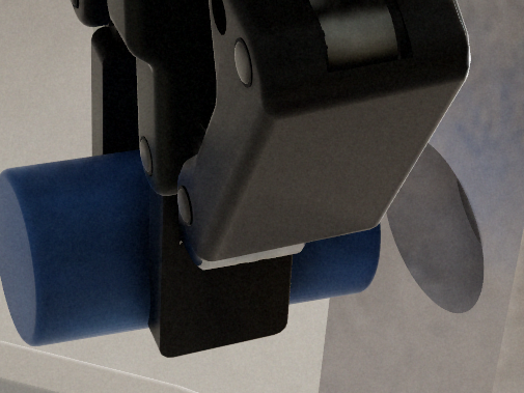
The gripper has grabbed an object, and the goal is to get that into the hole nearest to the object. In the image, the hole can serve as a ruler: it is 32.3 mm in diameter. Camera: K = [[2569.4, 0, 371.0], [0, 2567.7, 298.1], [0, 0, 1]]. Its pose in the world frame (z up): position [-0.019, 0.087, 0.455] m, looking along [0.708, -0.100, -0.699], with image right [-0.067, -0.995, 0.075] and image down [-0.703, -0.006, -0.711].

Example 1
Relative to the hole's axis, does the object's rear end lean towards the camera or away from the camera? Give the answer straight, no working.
away
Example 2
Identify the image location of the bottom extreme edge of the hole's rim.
(463, 312)
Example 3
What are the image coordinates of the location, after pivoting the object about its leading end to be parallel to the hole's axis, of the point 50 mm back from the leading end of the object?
(81, 303)
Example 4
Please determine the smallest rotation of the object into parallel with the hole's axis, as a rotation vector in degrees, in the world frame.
[-3, -1, 11]
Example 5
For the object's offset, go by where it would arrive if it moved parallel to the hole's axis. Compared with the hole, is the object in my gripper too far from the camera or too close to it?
It's too close to the camera.
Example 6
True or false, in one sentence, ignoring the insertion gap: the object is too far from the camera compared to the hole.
False, it is not too far from the camera.
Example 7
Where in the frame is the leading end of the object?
(351, 206)
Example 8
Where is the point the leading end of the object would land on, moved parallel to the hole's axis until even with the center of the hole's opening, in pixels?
(438, 175)
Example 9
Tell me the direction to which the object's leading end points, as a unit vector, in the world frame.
[0.28, -0.96, -0.05]
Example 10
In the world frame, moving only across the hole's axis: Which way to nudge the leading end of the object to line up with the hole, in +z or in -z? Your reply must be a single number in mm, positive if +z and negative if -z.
-12
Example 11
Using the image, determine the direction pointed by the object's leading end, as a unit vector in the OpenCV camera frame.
[0.93, -0.16, 0.33]
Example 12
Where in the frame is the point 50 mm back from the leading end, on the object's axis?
(60, 251)
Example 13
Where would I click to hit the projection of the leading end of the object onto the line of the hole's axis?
(345, 256)
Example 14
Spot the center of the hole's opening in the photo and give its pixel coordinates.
(431, 224)
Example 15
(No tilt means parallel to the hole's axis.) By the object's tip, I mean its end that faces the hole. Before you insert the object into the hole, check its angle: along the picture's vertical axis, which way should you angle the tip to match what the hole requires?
Up
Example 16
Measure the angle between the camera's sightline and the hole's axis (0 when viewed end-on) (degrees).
64°
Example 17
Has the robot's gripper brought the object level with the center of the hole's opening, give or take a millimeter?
no
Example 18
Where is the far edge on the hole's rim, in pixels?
(393, 237)
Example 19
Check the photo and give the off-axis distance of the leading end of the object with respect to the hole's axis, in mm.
12 mm
